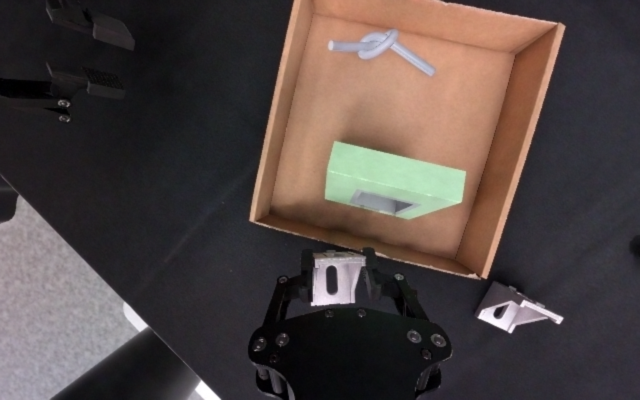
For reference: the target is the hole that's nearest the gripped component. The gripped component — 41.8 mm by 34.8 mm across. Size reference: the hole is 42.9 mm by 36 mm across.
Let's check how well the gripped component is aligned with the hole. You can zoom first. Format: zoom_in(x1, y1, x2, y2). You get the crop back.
zoom_in(290, 130, 530, 370)
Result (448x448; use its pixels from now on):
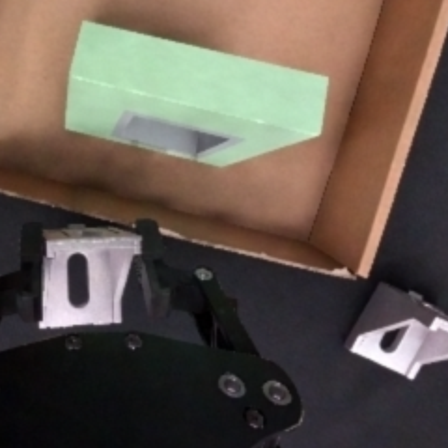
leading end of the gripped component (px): (83, 227)
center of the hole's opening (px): (168, 137)
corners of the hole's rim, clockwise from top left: (133, 115), (231, 139), (195, 155), (118, 136)
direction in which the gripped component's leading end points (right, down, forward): [-0.03, -0.99, 0.12]
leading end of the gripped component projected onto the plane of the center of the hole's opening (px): (107, 123)
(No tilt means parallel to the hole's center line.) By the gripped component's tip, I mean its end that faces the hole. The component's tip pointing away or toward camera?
toward
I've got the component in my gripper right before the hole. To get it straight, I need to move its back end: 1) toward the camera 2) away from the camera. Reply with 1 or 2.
1
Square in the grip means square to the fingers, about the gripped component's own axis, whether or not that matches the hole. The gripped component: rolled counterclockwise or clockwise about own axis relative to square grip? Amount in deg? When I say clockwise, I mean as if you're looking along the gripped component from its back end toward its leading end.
clockwise, 9°
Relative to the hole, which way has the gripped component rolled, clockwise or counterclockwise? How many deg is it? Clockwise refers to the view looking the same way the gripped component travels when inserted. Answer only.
clockwise, 8°
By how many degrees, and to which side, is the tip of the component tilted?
15° to the left
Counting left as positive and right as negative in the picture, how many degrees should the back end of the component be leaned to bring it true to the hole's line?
15°
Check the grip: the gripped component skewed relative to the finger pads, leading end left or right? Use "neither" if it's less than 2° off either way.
neither
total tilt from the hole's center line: 16°
